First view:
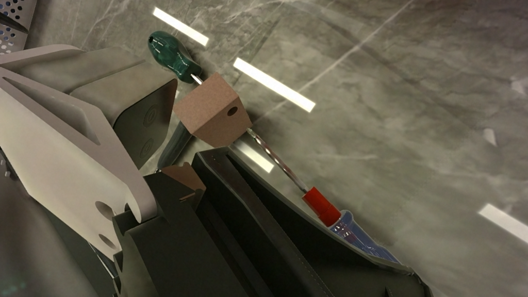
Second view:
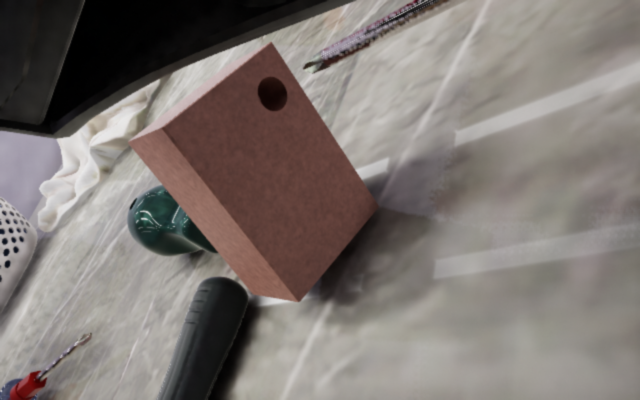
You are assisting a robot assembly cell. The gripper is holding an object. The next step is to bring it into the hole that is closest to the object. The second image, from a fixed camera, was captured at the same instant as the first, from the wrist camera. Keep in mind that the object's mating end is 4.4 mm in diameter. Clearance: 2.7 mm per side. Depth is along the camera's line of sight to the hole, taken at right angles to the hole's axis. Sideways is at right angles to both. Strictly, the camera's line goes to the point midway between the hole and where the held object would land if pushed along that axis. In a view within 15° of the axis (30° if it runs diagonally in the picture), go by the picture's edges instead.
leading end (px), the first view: (246, 128)
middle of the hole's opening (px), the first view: (232, 111)
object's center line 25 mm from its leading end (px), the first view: (270, 152)
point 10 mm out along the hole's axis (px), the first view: (240, 120)
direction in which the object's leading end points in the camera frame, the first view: [-0.66, -0.70, 0.27]
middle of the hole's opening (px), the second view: (272, 93)
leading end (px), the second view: (304, 69)
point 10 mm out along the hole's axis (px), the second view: (292, 86)
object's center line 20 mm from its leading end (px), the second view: (356, 42)
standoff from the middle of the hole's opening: 19.0 mm
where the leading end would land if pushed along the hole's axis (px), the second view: (265, 85)
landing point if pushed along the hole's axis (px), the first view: (230, 110)

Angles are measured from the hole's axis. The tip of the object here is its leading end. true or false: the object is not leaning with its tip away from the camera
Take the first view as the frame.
false

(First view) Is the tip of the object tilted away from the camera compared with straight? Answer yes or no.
yes

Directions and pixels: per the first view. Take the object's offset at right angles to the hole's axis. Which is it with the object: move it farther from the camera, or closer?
Move it farther from the camera, 3.1 mm.

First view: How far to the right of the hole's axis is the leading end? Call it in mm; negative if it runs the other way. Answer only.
-0.2

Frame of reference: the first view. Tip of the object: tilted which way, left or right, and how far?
2.2° to the left

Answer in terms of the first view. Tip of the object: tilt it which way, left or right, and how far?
2.2° to the right

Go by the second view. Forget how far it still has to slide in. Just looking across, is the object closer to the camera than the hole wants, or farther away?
closer

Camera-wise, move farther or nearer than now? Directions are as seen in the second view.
Farther

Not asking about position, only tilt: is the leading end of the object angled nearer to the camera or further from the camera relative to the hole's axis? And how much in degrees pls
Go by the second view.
1.4 deg nearer

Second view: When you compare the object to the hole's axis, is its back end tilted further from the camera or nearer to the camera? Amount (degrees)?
1.4 deg further

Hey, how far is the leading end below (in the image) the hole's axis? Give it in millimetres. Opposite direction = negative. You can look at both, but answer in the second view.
-2.9
